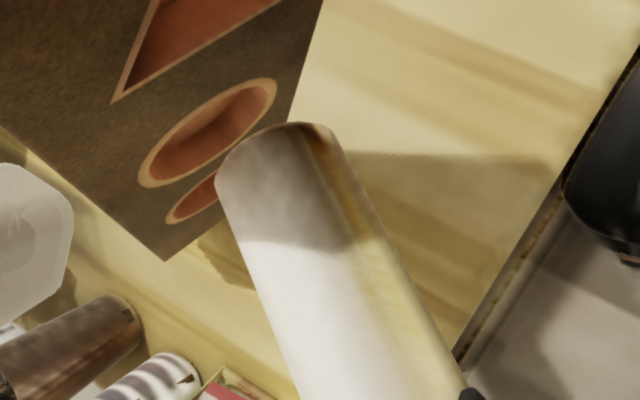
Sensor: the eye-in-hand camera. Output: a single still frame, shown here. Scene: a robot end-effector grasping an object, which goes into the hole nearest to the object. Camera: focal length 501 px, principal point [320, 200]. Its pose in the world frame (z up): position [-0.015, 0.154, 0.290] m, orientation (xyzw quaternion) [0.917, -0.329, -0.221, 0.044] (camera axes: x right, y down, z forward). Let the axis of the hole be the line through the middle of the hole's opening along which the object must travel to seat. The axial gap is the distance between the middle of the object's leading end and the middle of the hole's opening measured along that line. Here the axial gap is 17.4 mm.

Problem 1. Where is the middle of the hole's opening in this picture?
[211, 135]
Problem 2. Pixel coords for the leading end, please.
[272, 155]
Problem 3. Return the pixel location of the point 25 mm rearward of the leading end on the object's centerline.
[301, 217]
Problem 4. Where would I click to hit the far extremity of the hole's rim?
[225, 148]
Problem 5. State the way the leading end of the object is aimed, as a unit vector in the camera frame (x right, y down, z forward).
[-0.41, -0.84, 0.35]
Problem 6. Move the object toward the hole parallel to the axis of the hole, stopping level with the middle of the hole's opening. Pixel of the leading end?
[241, 115]
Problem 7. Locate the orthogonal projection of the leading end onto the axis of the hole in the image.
[243, 175]
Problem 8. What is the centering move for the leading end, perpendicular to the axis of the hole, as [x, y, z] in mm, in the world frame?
[-8.7, 0.0, 8.7]
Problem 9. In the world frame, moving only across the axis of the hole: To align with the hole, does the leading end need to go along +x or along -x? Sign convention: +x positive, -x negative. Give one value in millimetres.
-8.7
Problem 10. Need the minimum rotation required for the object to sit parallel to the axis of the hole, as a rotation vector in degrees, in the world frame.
[21, 0, 3]
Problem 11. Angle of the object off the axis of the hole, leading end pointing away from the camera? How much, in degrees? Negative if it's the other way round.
17
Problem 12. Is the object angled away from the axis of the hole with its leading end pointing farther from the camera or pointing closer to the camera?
Farther
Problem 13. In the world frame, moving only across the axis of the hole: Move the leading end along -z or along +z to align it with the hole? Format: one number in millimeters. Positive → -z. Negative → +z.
-8.7
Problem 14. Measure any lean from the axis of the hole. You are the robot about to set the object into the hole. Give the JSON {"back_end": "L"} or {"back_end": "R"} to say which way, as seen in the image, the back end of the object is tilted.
{"back_end": "L"}
